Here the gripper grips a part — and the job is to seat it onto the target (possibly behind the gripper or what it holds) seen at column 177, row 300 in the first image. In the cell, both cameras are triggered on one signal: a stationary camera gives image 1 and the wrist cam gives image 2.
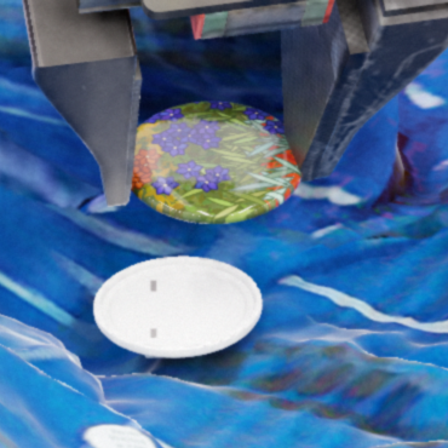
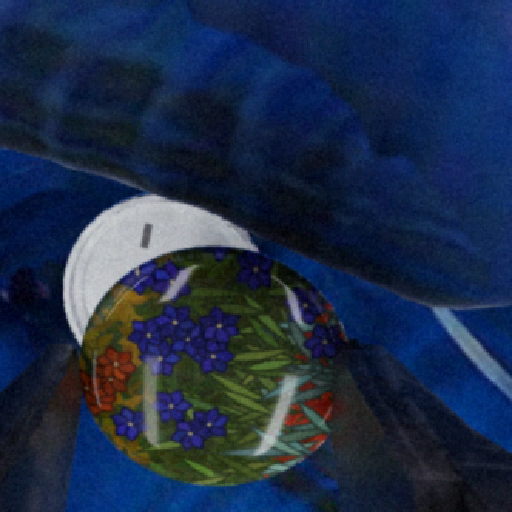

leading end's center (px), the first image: [213, 165]
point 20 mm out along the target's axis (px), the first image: [173, 232]
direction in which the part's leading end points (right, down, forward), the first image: [0.00, 0.74, 0.67]
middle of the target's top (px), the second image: [164, 294]
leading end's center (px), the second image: [214, 366]
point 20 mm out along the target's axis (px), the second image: [157, 328]
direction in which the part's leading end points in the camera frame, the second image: [0.04, -0.32, 0.95]
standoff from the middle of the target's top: 37 mm
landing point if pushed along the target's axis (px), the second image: [216, 295]
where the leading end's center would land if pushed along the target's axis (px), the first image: [218, 294]

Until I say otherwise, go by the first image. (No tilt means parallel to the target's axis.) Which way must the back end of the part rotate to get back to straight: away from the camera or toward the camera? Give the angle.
Away from the camera, 10°

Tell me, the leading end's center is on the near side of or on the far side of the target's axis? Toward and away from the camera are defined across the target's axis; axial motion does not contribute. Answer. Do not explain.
far side

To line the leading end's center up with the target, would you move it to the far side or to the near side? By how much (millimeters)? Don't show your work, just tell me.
near side, 2 mm

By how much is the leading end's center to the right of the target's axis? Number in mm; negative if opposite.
10

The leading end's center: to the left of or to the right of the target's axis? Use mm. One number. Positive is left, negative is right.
-10

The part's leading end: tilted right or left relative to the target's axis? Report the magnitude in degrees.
left, 2°
